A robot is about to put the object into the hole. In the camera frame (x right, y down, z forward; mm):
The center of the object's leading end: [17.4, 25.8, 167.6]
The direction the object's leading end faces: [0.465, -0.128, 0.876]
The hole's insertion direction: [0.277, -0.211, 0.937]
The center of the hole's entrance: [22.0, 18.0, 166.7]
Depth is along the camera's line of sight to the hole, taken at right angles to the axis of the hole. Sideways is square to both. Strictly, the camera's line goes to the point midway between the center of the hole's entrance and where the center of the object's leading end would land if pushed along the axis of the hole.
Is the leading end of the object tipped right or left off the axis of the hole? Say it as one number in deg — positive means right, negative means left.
12.3
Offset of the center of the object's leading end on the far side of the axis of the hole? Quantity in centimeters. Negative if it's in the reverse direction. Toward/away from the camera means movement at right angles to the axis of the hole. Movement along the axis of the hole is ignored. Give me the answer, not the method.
0.89
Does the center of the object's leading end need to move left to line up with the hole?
No
